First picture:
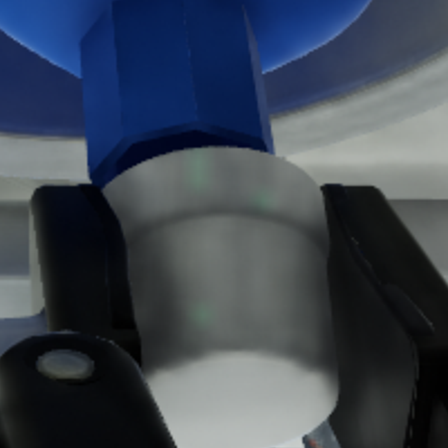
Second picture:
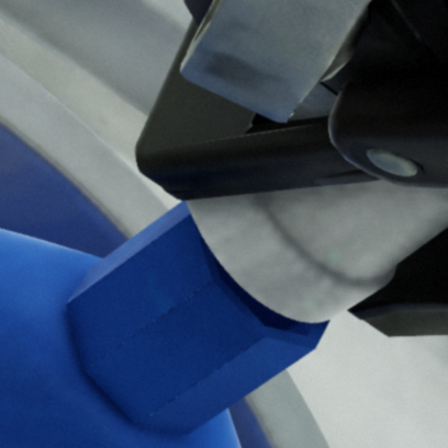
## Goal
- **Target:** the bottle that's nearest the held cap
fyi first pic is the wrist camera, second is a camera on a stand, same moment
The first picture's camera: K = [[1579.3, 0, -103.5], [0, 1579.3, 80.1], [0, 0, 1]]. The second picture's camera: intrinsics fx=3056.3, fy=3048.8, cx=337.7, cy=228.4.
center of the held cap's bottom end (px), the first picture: (204, 218)
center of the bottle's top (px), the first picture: (183, 178)
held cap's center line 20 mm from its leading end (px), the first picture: (225, 381)
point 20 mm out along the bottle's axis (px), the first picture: (203, 343)
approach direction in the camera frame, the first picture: [0.01, -0.78, 0.63]
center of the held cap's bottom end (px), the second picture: (266, 212)
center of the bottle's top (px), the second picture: (265, 262)
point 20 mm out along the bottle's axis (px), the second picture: (407, 162)
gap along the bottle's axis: 2.7 mm
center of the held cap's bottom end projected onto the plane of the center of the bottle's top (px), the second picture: (247, 226)
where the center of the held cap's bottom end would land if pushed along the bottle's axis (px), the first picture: (202, 197)
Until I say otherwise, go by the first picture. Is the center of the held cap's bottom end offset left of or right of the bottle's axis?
right
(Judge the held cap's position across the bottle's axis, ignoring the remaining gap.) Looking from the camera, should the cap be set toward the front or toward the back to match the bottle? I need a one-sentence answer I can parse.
It should be set toward the front.
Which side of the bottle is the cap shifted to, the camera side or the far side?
The far side, 3.9 mm.
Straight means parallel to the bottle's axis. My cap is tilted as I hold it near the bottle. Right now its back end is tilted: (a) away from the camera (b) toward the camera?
b
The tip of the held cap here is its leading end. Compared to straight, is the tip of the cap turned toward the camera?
No
